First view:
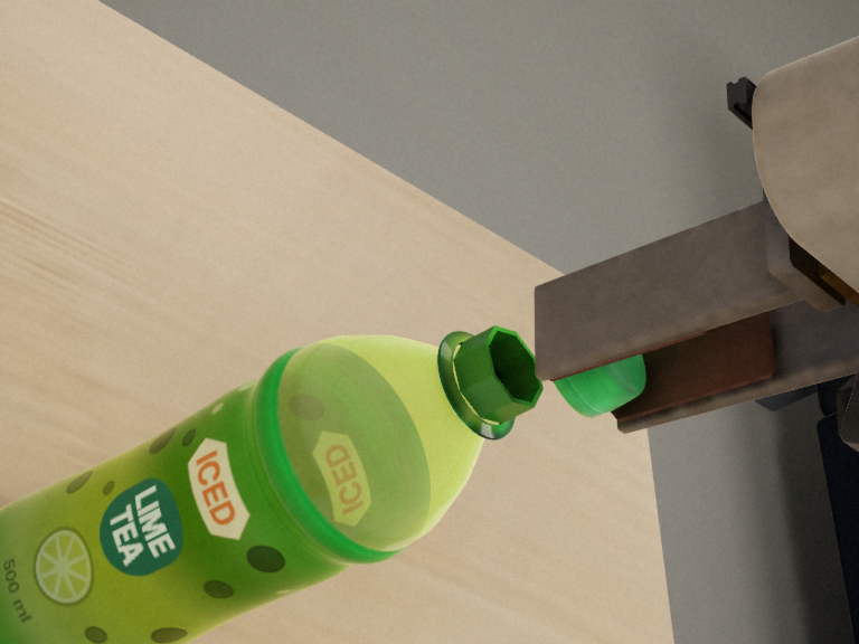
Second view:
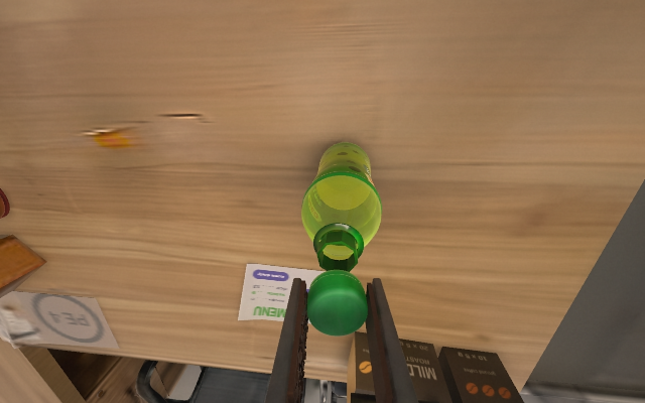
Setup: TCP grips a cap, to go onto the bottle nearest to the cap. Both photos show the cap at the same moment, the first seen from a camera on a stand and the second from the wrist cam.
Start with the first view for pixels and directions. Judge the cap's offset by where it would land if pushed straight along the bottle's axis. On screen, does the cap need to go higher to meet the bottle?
Yes
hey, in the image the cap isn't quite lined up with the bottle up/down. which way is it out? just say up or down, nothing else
down
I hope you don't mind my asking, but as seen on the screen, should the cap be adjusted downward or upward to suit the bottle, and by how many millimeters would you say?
Upward, 7 mm
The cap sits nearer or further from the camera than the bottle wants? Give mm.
Nearer, 5 mm.
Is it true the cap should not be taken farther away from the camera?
No
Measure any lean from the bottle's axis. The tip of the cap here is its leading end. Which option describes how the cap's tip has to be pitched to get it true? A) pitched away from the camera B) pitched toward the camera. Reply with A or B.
A
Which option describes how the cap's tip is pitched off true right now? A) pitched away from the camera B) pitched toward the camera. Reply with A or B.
B
